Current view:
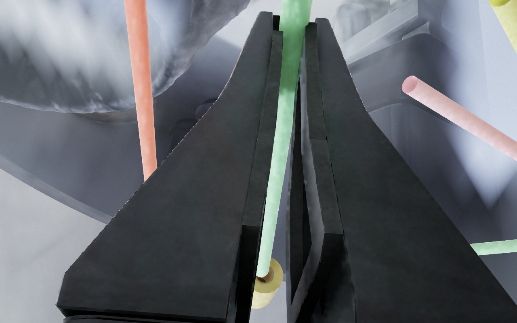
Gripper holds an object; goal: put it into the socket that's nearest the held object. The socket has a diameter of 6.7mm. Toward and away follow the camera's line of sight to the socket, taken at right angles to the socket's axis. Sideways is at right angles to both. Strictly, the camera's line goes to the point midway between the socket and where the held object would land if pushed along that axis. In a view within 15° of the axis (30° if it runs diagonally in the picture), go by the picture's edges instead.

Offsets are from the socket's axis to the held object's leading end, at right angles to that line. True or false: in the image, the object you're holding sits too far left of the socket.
True
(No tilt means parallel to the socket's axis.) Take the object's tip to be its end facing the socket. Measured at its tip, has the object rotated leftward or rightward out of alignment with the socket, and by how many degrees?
Rightward, 7°
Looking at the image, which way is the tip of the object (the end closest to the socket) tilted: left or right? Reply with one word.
right
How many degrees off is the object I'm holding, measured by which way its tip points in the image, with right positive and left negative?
7°
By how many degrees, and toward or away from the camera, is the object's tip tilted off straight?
4 degrees, toward the camera.
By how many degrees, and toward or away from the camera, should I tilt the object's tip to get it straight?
4 degrees, away from the camera.
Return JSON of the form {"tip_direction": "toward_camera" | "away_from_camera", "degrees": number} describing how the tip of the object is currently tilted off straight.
{"tip_direction": "toward_camera", "degrees": 4}
